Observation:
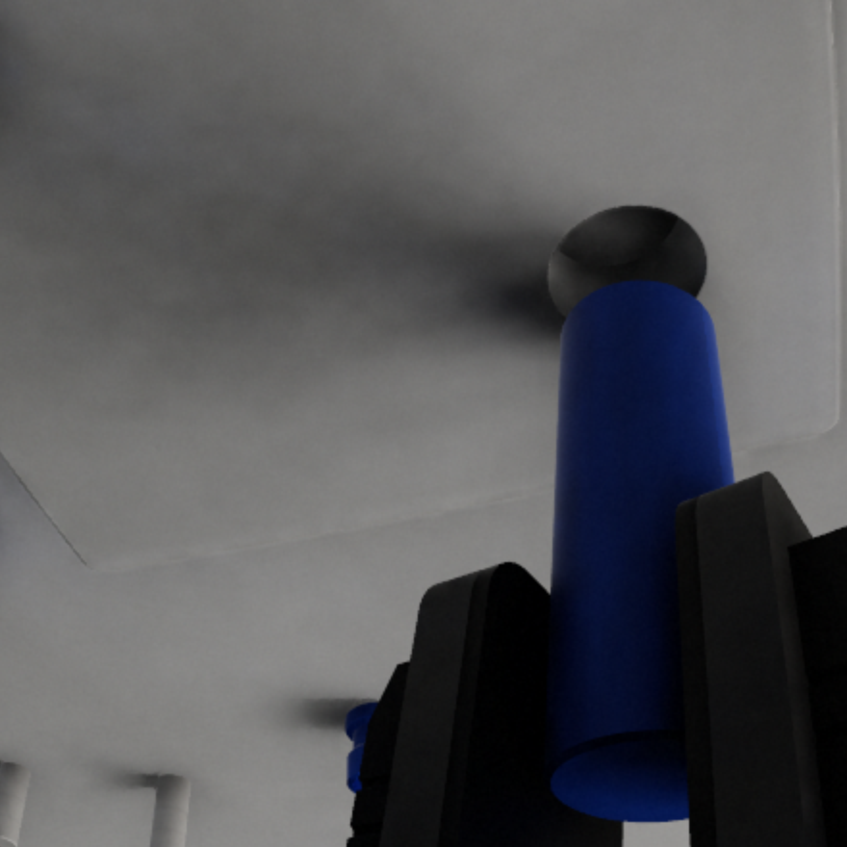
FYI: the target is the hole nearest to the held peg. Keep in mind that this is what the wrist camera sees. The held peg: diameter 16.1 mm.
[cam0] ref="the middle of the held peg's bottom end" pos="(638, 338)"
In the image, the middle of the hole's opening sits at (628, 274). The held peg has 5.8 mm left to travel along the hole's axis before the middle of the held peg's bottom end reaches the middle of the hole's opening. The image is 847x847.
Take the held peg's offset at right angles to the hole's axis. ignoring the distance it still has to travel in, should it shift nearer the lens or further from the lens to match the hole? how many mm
nearer the lens, 4 mm

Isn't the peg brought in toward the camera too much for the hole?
No

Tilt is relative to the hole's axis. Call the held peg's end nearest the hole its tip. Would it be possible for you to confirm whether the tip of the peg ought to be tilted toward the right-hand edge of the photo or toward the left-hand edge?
It ought to be tilted toward the left-hand edge.

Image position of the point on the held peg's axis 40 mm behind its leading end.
(651, 679)

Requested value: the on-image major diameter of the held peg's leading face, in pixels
154 px

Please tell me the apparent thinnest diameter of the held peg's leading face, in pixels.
117 px

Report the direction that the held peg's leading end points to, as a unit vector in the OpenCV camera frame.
[0.02, -0.69, 0.73]

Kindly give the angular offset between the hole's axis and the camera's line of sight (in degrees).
37°

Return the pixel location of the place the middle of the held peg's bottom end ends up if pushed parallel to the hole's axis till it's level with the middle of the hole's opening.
(629, 304)
